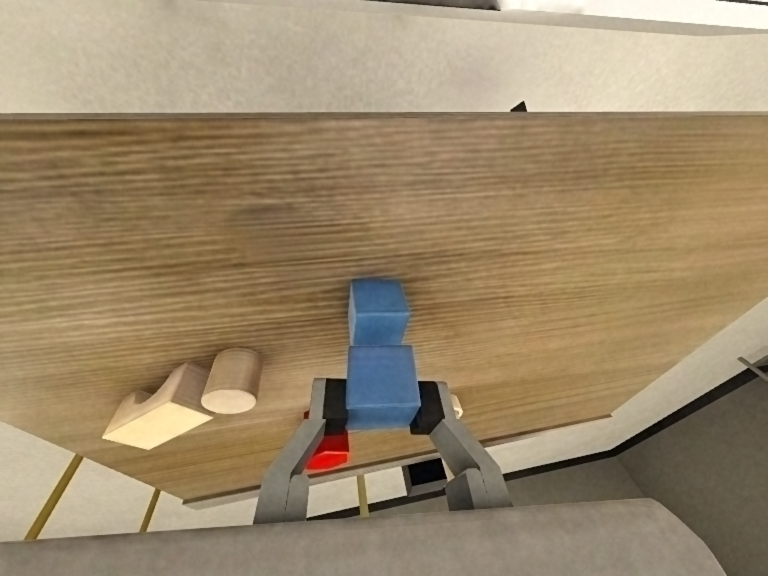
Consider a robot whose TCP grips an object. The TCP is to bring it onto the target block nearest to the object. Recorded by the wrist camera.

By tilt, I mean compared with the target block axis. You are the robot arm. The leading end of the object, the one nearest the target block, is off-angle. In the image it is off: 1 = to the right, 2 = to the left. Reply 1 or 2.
1

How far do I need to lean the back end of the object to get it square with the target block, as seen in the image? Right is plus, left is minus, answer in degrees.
7.2°

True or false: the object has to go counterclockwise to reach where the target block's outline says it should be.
False.

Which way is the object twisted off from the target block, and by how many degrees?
Counterclockwise, 4.2°

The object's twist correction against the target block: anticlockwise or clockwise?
The twist correction is clockwise.

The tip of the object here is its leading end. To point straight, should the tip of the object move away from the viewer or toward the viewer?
away

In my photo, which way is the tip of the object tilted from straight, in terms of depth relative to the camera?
Toward the camera

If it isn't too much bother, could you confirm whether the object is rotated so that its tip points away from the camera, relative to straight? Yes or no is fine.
No

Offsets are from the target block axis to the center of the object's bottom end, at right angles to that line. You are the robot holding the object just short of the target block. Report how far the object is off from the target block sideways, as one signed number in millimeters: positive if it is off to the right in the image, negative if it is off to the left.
-3 mm

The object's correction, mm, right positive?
3 mm

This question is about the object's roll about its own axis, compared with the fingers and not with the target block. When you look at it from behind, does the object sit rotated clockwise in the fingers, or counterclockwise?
counterclockwise
